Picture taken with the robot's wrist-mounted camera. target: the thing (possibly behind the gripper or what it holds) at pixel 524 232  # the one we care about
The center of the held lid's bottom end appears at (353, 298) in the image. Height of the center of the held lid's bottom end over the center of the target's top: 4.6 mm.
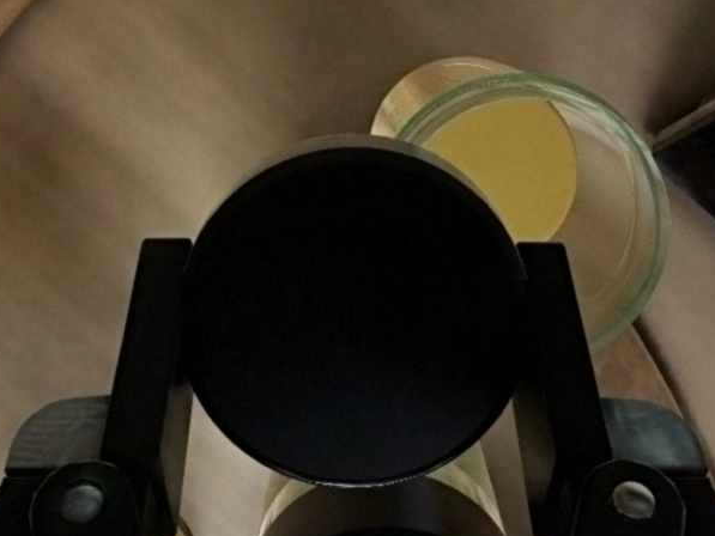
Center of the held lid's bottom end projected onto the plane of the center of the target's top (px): (353, 290)
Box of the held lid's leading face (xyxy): [187, 133, 520, 456]
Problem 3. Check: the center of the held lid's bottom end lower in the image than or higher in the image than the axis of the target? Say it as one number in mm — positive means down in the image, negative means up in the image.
9
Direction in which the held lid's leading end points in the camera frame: [0.00, -0.15, 0.99]
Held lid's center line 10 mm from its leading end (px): (354, 318)
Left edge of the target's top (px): (375, 231)
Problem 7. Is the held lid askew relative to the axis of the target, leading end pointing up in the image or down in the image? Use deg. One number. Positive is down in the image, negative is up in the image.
-1
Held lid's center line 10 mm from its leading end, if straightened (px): (353, 317)
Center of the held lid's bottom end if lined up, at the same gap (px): (529, 238)
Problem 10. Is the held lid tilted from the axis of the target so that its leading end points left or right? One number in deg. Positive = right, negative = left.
-1
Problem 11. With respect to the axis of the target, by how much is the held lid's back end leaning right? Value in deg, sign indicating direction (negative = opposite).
1
